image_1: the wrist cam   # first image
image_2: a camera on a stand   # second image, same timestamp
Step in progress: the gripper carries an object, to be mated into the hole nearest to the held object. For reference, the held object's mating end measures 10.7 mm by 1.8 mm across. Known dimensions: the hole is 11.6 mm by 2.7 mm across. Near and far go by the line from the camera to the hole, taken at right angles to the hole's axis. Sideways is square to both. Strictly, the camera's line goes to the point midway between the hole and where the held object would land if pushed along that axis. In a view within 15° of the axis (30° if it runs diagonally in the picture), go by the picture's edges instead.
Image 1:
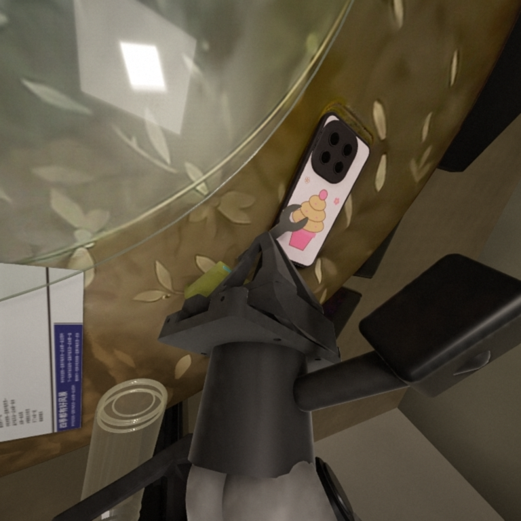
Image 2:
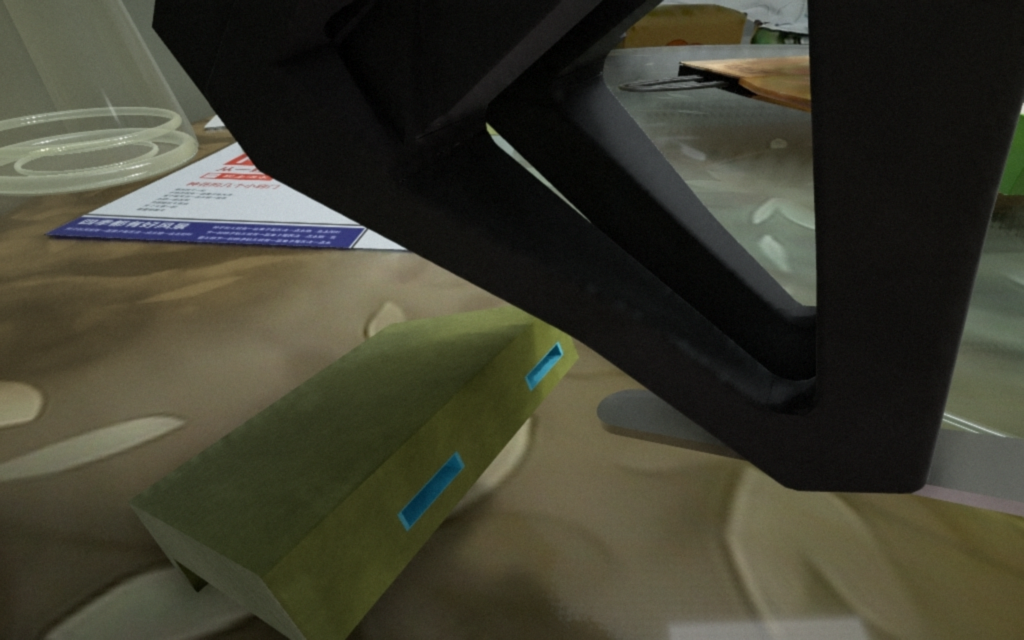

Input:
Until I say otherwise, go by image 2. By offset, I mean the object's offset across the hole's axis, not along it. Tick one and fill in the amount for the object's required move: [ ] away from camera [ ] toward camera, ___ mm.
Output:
Toward camera, 0.9 mm
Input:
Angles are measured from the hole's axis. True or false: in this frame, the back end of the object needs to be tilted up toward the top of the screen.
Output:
True
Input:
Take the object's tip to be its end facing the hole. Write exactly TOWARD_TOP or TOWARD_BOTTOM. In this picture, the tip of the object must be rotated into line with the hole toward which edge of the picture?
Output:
TOWARD_BOTTOM
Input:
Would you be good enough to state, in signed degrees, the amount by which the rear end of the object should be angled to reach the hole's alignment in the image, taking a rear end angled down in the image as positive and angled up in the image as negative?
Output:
-7°
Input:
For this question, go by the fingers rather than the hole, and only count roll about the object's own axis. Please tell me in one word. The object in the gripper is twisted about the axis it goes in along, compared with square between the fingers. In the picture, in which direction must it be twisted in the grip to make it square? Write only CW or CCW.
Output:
CCW
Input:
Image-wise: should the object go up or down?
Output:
Up
